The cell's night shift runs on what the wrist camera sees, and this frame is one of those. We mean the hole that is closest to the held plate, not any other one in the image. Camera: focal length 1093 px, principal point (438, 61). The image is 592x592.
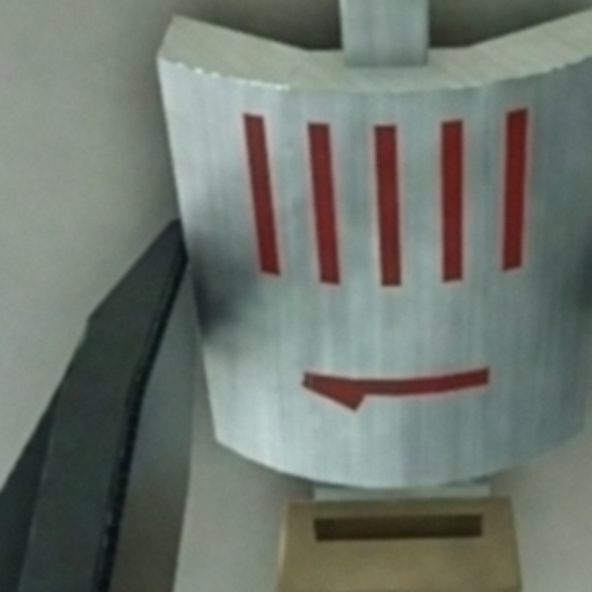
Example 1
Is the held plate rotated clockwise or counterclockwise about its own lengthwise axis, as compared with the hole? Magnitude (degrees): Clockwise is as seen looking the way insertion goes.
1 degree clockwise
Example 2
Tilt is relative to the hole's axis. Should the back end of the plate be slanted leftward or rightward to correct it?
It should be slanted rightward.
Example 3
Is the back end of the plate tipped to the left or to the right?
left
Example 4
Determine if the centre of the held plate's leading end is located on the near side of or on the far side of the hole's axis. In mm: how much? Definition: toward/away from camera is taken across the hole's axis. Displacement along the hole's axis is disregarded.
1.9 mm to the near side
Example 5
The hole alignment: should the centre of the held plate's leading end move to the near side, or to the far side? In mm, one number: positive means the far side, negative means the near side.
1.9
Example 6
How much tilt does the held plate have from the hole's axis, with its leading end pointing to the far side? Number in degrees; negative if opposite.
1
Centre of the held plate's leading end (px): (402, 489)
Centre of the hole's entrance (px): (398, 527)
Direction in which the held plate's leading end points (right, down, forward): [0.01, 0.87, 0.50]
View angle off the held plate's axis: 39 degrees
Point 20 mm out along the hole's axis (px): (399, 428)
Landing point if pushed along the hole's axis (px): (402, 538)
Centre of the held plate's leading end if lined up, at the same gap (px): (398, 478)
